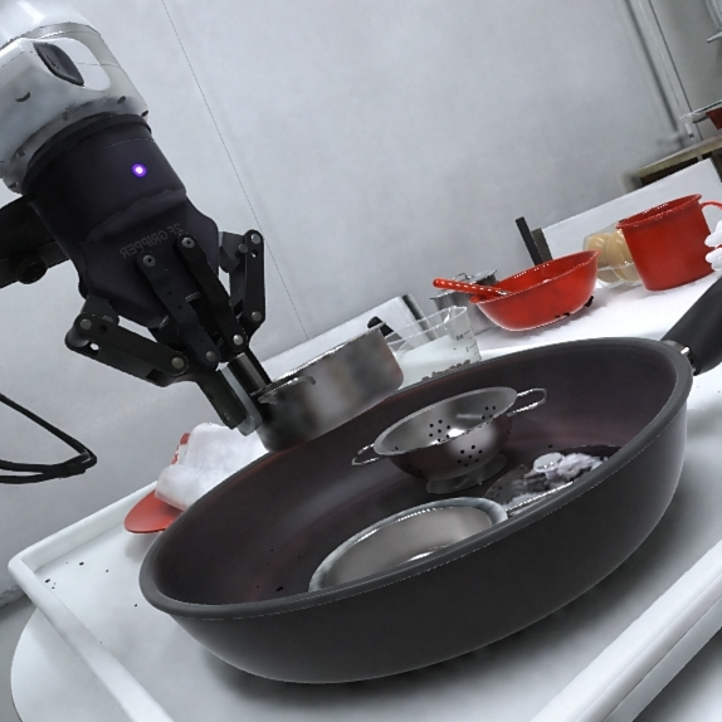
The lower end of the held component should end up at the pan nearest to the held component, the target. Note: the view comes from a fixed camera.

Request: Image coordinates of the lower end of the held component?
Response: (338, 418)
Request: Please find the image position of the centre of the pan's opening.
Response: (399, 447)
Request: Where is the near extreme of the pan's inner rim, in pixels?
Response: (452, 542)
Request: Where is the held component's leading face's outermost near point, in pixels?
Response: (338, 427)
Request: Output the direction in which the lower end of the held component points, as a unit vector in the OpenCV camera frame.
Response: [0.47, 0.88, -0.02]
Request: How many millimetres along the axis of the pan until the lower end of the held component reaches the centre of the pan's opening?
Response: 26.3 mm
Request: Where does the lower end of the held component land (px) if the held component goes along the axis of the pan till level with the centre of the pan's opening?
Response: (356, 459)
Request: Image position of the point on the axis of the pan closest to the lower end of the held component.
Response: (381, 404)
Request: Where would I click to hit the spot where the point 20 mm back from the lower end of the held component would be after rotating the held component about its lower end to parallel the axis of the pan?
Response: (324, 386)
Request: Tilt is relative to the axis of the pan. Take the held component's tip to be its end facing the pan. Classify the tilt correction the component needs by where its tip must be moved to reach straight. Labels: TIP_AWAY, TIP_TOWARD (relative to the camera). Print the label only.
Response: TIP_AWAY
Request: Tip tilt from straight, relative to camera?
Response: 5.7° toward the camera.
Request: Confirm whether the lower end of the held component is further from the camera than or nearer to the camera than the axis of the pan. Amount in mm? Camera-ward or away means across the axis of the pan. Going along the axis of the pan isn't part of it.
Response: Can't tell exactly from this view: probably between 6.0 mm further and 17.0 mm further. I'd look again from closer, or from another side.
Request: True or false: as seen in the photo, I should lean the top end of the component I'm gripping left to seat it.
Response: False
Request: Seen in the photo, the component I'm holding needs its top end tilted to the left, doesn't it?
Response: No
